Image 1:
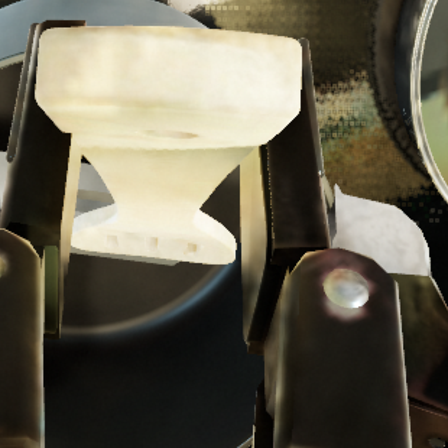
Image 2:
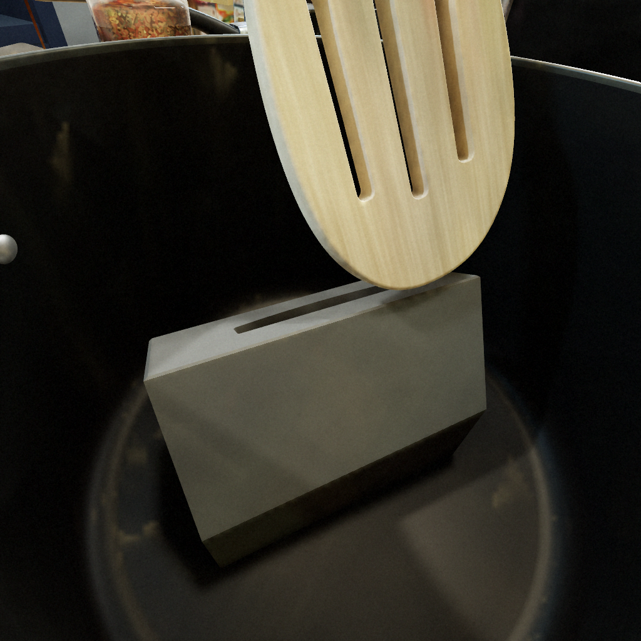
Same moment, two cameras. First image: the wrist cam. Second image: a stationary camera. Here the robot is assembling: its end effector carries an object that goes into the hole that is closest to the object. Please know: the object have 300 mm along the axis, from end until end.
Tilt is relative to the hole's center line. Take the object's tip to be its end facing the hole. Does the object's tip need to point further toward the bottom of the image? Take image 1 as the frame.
Yes
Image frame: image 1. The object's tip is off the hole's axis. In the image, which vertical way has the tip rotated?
Up
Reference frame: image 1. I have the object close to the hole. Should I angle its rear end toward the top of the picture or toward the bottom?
Top
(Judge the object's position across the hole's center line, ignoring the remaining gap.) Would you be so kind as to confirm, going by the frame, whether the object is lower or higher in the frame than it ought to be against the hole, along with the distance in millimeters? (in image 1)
Lower, 18 mm
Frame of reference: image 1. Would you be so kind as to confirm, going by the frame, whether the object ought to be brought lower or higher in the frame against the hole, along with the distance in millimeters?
Higher, 18 mm
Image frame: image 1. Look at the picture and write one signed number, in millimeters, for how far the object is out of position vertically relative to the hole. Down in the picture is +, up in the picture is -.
+18 mm
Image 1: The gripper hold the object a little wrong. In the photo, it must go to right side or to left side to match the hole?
Left side
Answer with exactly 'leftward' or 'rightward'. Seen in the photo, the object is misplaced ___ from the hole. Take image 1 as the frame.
rightward
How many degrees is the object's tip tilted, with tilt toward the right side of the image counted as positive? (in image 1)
9°
